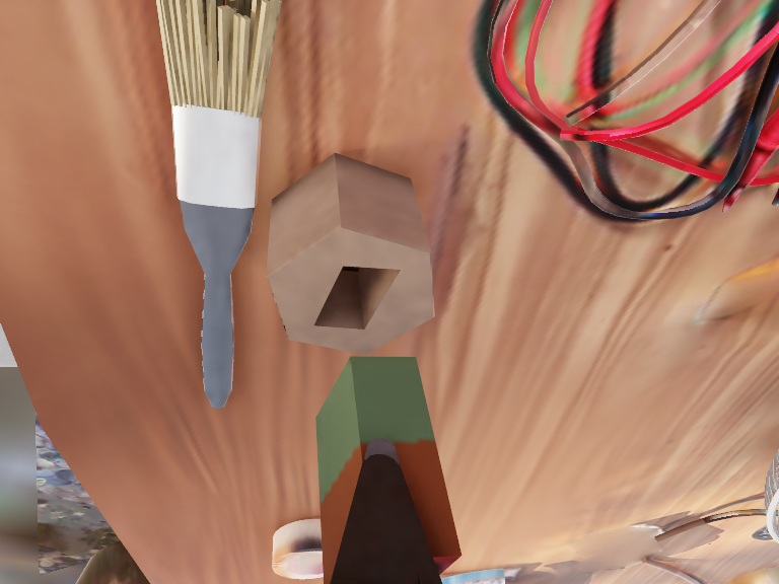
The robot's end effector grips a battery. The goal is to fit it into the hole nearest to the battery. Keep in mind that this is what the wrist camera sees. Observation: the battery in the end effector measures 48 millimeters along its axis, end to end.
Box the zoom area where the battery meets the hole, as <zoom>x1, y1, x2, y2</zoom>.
<zoom>210, 230, 480, 500</zoom>
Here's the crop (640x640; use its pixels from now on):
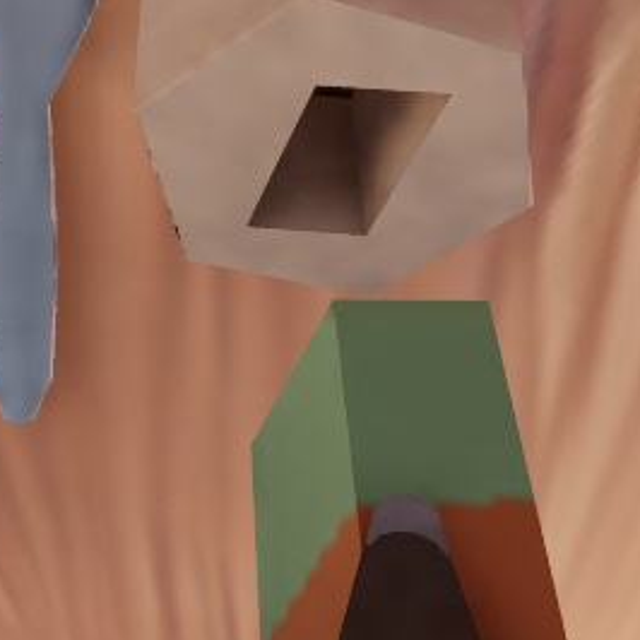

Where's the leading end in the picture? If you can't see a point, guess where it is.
(365, 374)

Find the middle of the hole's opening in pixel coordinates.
(345, 162)

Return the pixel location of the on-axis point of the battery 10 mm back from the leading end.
(374, 453)

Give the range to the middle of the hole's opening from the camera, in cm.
16.6 cm

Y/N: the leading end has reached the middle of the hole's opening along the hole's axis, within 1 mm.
No

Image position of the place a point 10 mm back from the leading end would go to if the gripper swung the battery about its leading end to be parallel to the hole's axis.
(373, 453)

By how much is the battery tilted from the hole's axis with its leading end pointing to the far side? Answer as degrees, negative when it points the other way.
1

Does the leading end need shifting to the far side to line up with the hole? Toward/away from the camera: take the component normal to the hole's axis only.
Yes

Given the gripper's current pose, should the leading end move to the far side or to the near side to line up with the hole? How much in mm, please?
2 mm to the far side

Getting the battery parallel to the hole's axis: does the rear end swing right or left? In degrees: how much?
1 degree left

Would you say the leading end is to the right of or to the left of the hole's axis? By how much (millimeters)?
0 mm
